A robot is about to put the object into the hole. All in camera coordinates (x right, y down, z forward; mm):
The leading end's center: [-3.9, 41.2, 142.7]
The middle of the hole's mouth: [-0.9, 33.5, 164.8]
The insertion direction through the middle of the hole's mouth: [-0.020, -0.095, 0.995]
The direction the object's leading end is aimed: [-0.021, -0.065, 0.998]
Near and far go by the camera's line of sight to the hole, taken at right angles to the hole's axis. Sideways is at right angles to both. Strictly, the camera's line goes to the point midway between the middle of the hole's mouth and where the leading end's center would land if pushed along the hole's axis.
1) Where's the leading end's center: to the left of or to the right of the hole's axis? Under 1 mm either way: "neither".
Left

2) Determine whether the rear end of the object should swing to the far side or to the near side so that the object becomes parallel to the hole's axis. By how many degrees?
2° to the far side

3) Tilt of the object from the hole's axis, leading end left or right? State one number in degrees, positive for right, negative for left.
0

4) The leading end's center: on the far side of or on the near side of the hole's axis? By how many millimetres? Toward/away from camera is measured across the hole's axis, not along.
6 mm to the far side
